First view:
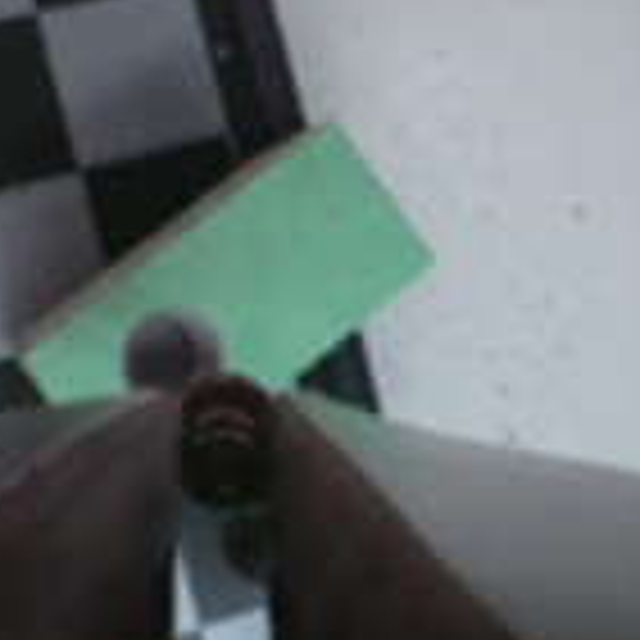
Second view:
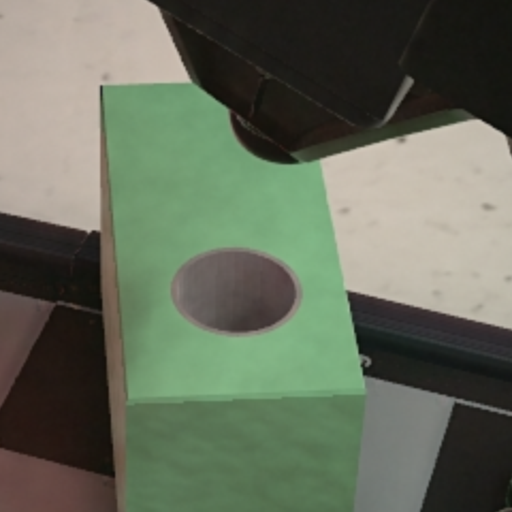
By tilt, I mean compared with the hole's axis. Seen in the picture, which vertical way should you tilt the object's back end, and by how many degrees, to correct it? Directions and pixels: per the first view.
Up, 4°
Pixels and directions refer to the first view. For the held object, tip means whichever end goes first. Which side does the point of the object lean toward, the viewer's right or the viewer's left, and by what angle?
The viewer's right, 15°
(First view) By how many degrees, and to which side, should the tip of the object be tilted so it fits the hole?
15° to the left
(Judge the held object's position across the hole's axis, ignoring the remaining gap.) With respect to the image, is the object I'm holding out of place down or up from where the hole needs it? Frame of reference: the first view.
down
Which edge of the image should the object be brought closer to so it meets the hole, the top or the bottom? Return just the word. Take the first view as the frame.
top
